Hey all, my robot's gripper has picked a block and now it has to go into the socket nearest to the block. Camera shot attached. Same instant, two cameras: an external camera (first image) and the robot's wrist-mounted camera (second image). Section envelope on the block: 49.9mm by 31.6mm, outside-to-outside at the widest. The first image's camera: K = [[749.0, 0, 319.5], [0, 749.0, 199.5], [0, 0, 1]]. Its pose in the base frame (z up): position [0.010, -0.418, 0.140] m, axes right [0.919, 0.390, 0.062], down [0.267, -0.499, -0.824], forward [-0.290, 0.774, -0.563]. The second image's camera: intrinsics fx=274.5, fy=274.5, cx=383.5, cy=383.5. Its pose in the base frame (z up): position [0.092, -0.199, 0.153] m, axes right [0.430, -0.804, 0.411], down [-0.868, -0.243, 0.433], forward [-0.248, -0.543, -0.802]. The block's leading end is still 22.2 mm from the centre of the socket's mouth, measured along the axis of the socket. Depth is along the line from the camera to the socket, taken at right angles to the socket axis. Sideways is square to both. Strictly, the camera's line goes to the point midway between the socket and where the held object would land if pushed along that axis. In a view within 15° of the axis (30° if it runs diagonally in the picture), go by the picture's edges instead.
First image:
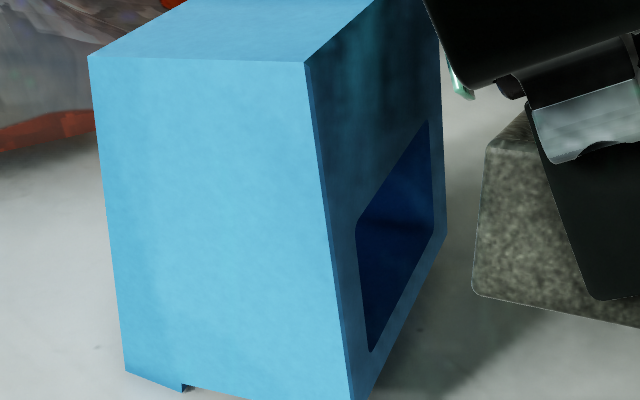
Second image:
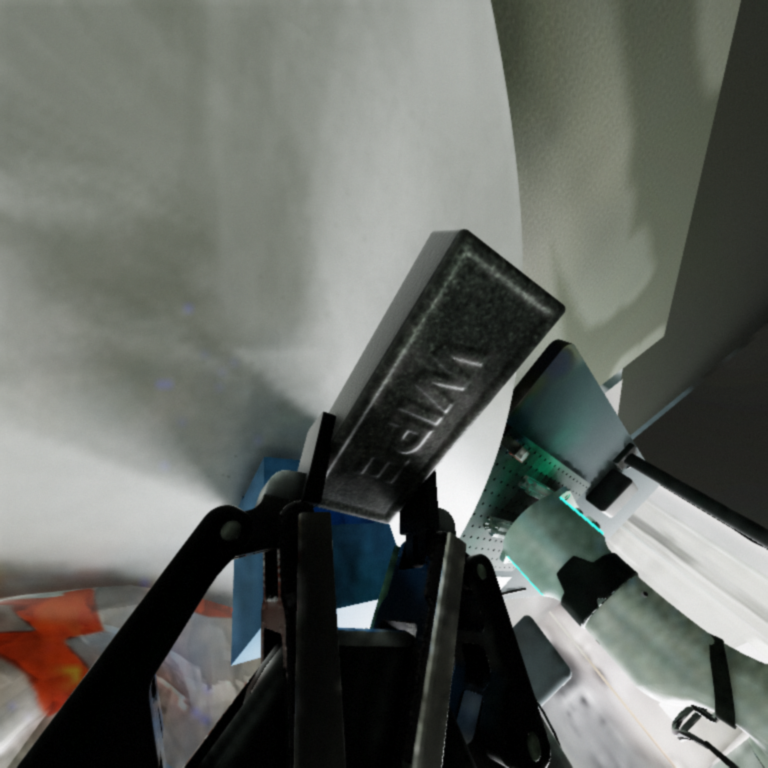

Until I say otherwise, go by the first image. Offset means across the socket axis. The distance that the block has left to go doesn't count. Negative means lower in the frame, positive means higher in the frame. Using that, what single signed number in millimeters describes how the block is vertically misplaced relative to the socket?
+11.5 mm
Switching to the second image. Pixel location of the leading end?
(345, 489)
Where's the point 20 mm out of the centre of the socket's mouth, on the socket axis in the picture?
(347, 476)
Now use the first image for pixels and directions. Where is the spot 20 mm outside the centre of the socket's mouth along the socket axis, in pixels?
(487, 238)
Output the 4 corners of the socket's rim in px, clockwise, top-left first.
(428, 115), (434, 230), (369, 357), (353, 226)
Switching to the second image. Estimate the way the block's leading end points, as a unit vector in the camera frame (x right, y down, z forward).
[-0.50, 0.79, 0.35]
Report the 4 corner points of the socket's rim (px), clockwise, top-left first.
(287, 470), (361, 476), (375, 523), (291, 526)
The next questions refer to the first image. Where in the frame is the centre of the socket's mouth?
(400, 228)
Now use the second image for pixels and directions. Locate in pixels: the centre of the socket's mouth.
(332, 497)
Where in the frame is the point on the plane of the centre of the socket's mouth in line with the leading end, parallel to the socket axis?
(327, 513)
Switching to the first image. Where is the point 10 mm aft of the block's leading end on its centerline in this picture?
(549, 194)
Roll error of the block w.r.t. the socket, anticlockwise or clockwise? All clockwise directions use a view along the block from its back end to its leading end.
Clockwise
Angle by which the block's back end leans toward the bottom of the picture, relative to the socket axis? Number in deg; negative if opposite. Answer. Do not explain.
+3
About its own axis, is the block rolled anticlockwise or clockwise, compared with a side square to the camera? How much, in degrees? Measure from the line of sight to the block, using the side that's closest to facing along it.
Anticlockwise, 17 degrees
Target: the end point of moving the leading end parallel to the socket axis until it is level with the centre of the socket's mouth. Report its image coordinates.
(404, 178)
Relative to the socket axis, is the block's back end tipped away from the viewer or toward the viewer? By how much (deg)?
Away, 1 degree
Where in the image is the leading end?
(502, 187)
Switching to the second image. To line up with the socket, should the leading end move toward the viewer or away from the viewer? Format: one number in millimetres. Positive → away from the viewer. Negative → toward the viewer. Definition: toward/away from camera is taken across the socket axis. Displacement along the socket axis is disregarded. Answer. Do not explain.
+11.1
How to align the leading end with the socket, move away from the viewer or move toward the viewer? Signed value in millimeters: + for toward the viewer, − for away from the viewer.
-11.1
